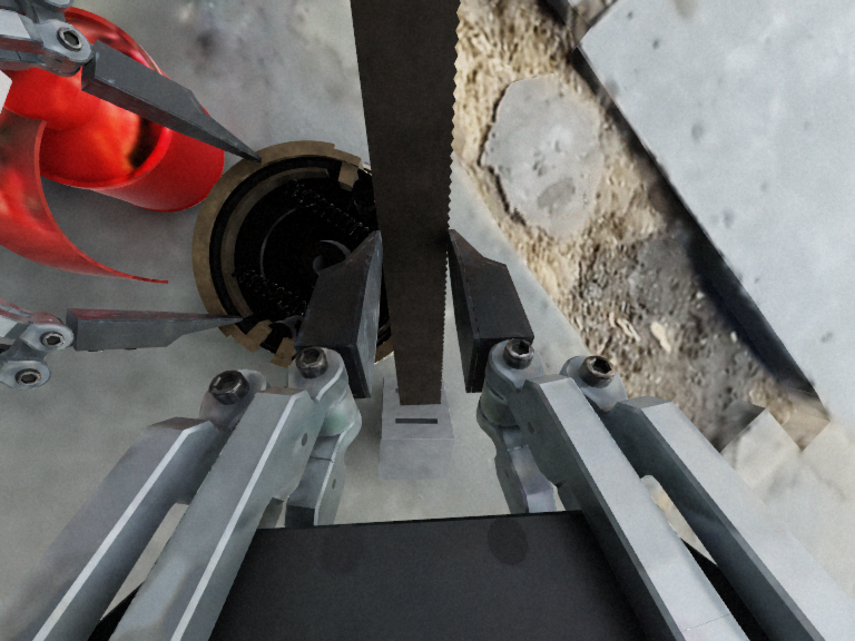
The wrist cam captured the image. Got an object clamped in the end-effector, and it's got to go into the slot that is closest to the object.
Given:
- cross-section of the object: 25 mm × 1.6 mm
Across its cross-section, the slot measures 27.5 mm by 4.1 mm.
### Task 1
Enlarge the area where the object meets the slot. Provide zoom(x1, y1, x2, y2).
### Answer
zoom(300, 270, 520, 490)
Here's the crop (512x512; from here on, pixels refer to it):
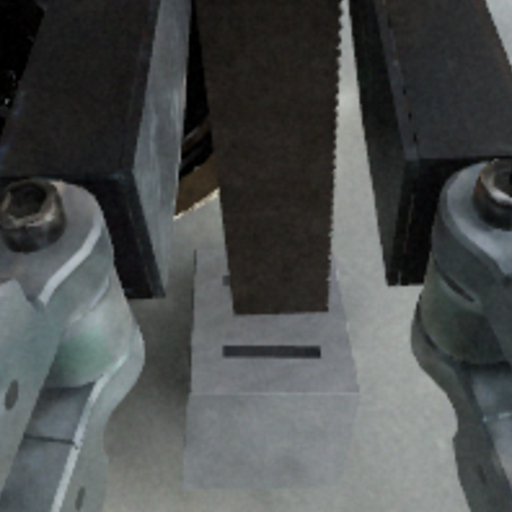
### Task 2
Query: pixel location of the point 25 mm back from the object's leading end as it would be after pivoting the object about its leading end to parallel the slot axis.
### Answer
[292, 238]
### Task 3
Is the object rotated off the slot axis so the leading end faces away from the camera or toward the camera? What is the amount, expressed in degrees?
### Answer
13 degrees away
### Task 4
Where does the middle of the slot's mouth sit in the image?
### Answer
[272, 351]
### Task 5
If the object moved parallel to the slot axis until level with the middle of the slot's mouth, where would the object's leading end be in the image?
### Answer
[274, 359]
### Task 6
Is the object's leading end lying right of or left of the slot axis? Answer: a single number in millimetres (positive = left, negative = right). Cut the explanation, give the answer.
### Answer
-0.9
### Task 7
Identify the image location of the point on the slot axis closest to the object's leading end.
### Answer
[279, 303]
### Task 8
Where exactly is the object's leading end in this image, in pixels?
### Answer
[281, 311]
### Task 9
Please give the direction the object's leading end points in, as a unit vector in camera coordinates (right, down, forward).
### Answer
[0.00, 0.73, 0.69]
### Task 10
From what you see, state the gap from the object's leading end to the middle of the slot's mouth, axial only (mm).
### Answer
18.7
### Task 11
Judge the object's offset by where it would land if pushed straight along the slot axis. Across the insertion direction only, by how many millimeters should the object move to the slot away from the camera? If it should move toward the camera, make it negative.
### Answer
+2.6 mm
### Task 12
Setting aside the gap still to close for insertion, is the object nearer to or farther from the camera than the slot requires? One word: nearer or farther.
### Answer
nearer
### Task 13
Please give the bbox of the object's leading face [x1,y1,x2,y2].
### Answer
[234, 306, 328, 315]
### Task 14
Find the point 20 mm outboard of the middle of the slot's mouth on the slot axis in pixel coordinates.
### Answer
[279, 300]
